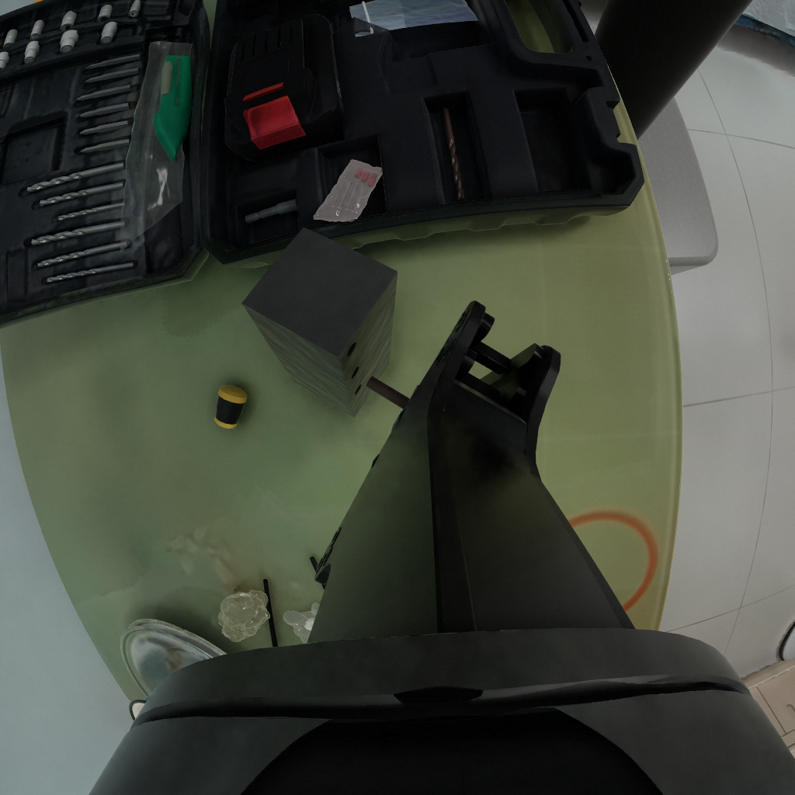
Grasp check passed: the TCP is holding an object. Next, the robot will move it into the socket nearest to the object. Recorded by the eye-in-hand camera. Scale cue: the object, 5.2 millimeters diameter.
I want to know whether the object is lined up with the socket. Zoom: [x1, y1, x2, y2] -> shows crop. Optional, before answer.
[310, 330, 410, 430]
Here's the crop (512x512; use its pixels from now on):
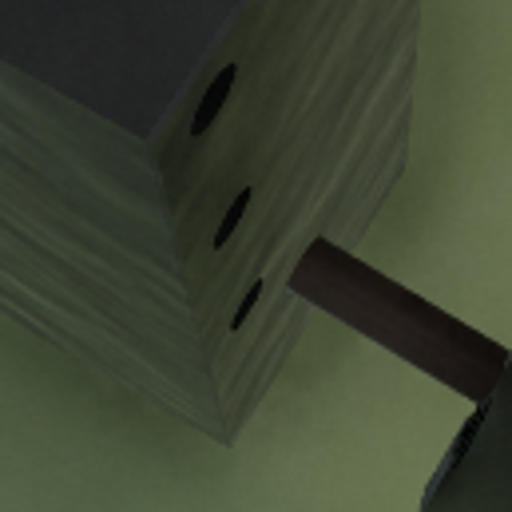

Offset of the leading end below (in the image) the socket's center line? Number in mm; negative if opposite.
0.3

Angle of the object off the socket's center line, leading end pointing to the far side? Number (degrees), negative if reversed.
-2
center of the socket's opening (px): (232, 217)
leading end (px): (302, 262)
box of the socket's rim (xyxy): [213, 186, 251, 249]
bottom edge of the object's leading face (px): (286, 289)
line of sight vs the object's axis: 82°
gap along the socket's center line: 7.0 mm
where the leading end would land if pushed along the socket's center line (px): (230, 221)
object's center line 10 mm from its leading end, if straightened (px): (407, 321)
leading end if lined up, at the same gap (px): (304, 258)
